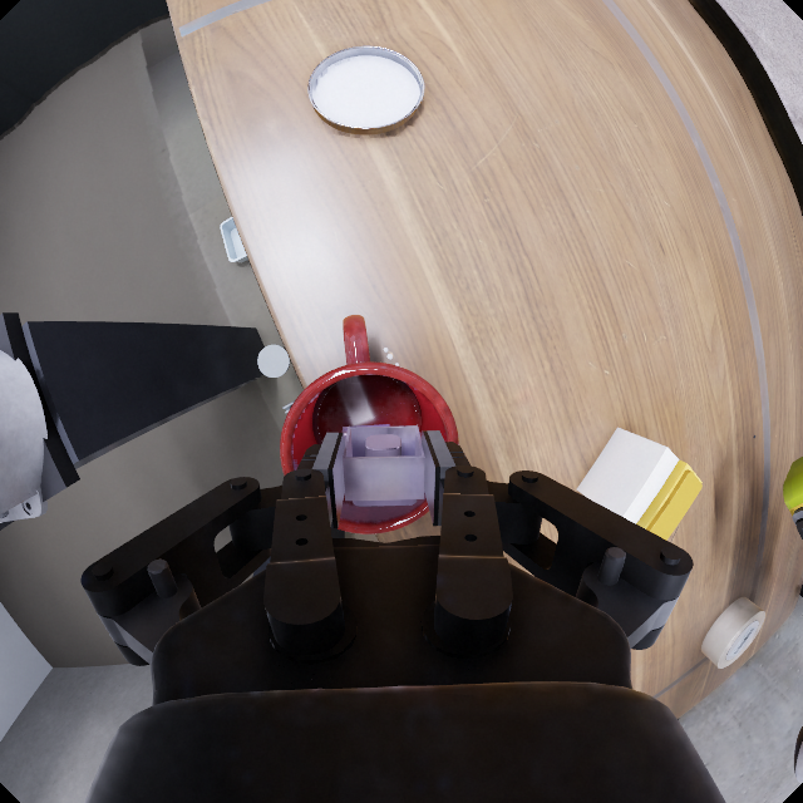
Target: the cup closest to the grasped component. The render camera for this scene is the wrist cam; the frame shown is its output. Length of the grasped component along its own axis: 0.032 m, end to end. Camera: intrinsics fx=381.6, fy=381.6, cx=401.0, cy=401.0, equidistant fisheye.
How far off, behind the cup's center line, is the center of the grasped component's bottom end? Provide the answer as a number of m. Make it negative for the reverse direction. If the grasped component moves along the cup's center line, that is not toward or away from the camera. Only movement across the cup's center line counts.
-0.0083
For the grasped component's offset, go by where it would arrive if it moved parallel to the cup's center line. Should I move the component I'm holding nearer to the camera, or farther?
I should move it farther.
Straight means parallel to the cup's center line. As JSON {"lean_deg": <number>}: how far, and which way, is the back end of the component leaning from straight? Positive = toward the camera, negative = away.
{"lean_deg": -8}
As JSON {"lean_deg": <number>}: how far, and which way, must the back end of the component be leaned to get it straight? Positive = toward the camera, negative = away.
{"lean_deg": 8}
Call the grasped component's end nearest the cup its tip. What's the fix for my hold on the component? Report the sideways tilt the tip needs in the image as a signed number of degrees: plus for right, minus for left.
-4°
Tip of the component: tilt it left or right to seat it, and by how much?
Left by 4°
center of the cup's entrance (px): (370, 454)
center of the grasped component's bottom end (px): (383, 445)
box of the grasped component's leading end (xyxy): [348, 425, 417, 464]
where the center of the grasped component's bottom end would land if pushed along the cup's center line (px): (381, 437)
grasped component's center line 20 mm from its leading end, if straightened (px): (386, 459)
